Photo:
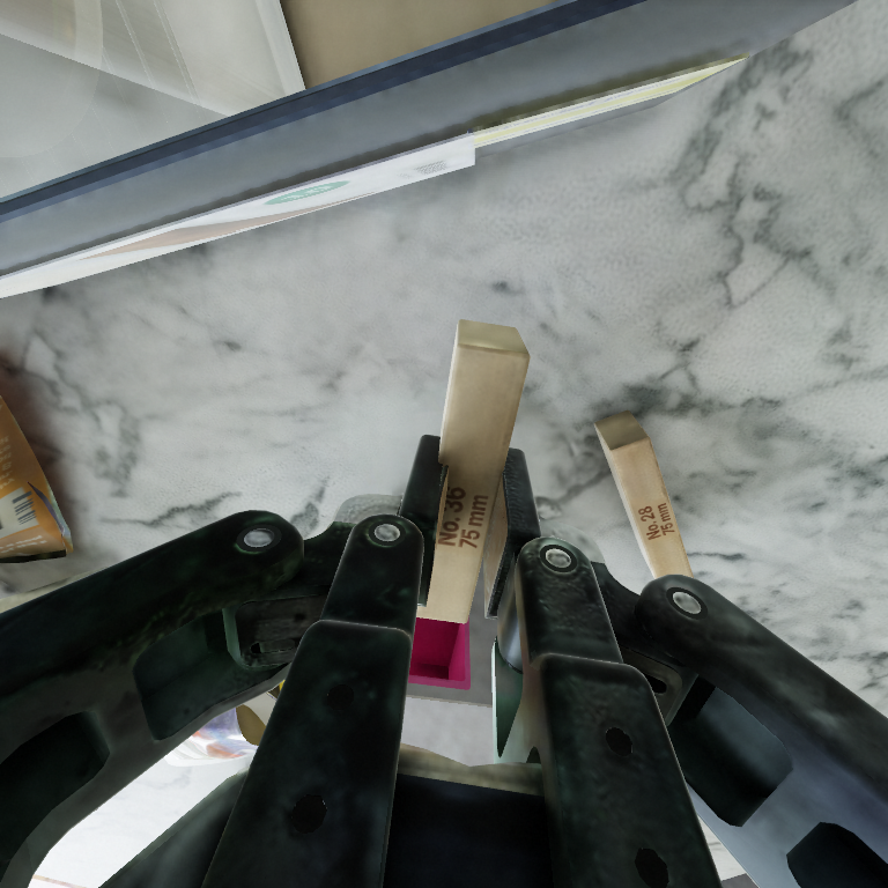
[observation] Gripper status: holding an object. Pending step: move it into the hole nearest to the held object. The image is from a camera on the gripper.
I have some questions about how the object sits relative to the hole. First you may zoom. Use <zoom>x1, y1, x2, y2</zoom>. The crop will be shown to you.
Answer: <zoom>100, 310, 610, 820</zoom>
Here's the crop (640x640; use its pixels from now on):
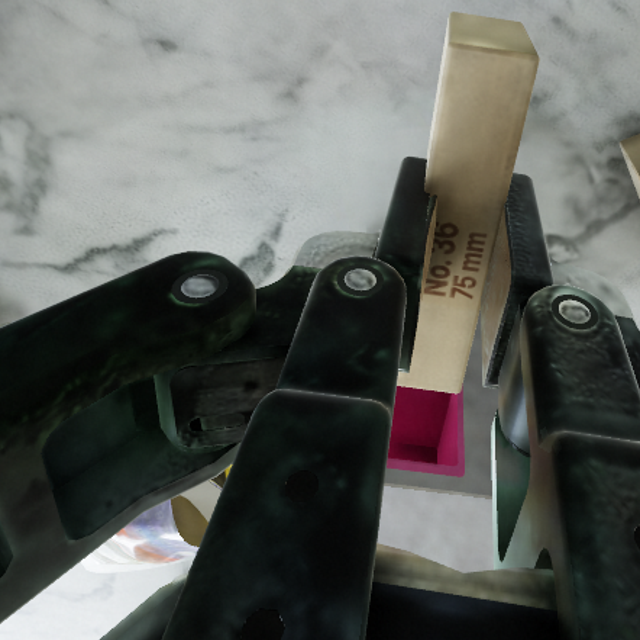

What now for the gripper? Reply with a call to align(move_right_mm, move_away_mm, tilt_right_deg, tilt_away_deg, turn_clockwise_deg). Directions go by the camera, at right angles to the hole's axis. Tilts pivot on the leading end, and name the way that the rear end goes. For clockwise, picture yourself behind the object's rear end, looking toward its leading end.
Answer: align(2.0, 2.2, 1, -1, -1)
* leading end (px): x=429, y=348
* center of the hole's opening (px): x=423, y=410
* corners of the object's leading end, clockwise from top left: x=403, y=308, x=459, y=316, x=460, y=396, x=393, y=387
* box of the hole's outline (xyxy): [384, 363, 458, 466]
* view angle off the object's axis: 45.2°
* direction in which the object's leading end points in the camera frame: [-0.14, 0.88, 0.45]
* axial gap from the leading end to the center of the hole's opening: 24.4 mm
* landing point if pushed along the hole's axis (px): x=414, y=416
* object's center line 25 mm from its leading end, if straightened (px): x=447, y=264
